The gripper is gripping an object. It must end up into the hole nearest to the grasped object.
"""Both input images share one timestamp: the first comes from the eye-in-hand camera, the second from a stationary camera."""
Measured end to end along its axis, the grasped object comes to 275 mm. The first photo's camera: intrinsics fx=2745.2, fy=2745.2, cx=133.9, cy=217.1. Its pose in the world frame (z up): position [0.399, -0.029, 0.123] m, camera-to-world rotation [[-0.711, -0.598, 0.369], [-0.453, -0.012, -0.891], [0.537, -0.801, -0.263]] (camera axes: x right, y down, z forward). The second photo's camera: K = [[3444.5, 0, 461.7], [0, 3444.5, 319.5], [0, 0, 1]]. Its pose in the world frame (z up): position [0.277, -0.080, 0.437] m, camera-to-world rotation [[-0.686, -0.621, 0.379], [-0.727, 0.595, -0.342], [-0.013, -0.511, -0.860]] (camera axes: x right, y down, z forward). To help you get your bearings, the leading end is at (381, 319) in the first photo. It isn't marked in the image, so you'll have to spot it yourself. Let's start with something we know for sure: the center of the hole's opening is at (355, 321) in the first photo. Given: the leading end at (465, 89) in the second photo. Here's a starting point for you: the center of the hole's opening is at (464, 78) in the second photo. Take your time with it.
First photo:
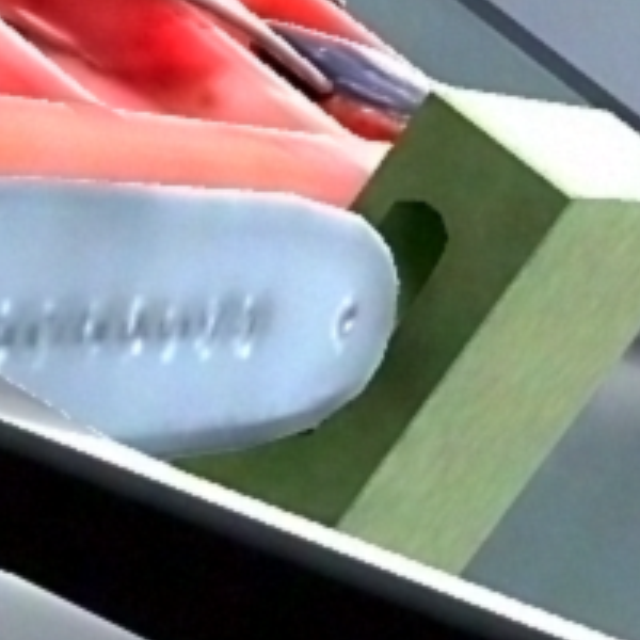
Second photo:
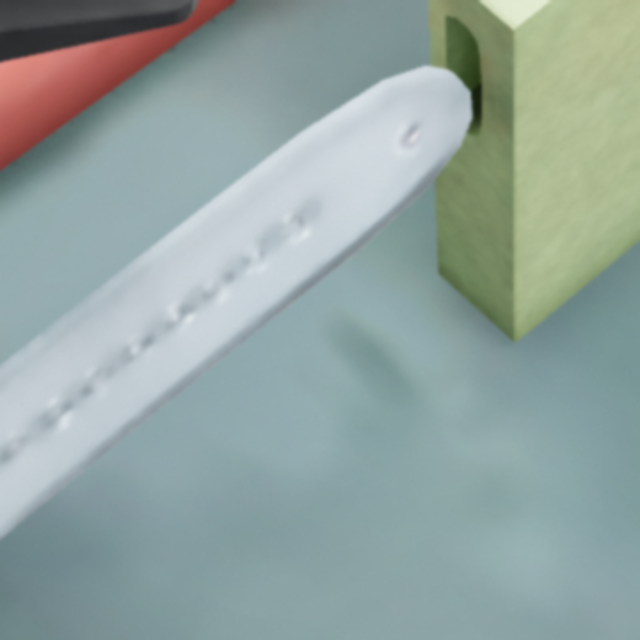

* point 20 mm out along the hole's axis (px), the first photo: (262, 326)
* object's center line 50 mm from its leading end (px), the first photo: (123, 326)
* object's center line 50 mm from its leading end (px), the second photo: (175, 313)
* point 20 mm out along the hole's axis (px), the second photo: (352, 166)
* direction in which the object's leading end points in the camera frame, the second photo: [0.73, -0.59, 0.35]
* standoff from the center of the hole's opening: 2.2 mm
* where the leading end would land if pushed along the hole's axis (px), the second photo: (477, 80)
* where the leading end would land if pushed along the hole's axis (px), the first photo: (390, 318)
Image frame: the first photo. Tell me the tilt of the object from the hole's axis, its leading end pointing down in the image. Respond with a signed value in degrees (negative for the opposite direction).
1
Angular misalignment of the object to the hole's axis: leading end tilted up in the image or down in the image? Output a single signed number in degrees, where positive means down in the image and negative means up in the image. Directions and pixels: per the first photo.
1
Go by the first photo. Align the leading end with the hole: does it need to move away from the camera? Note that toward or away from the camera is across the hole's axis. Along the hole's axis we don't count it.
yes
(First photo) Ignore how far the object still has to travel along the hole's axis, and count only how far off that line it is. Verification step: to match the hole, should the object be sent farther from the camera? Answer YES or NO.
YES
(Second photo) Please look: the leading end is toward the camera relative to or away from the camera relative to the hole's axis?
toward
